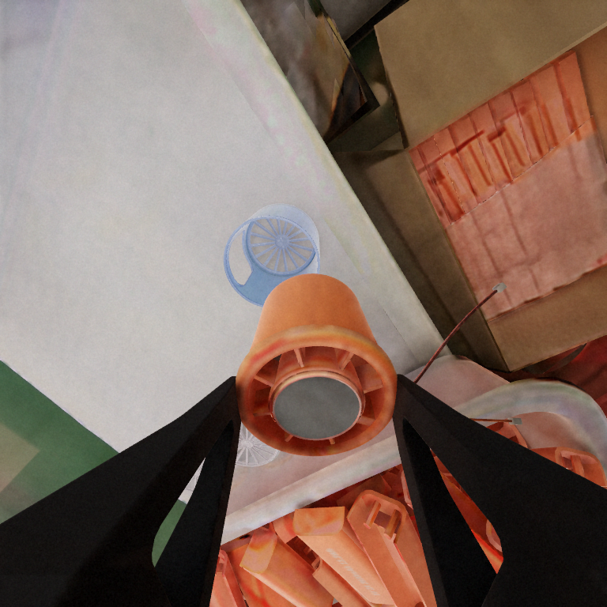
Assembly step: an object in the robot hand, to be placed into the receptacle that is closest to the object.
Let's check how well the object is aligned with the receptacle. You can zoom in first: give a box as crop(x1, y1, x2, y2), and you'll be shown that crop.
crop(110, 150, 440, 480)
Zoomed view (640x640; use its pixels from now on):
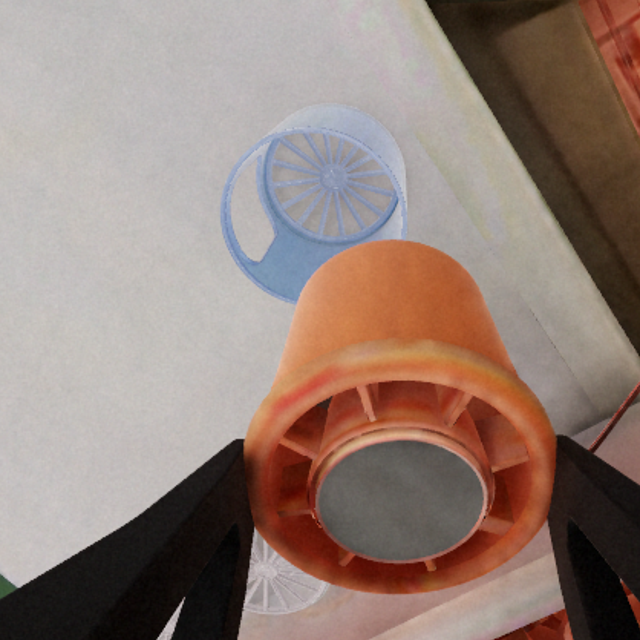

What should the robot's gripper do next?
Swing the object's tail end 4 degrees to the left, pivoting on its leading end. Shift the object 27.1 mm to the left and 10.3 mm toward the viewer. Then push it straight in.

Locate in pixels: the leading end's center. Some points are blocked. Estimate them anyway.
(390, 327)

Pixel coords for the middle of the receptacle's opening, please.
(313, 223)

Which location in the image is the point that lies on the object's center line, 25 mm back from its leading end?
(394, 386)

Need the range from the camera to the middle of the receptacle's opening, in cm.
18.6 cm

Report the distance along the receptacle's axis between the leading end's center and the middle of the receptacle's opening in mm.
34.4 mm

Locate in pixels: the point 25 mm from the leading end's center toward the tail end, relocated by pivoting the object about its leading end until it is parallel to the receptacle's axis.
(387, 381)

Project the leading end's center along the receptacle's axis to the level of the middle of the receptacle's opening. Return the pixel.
(393, 274)
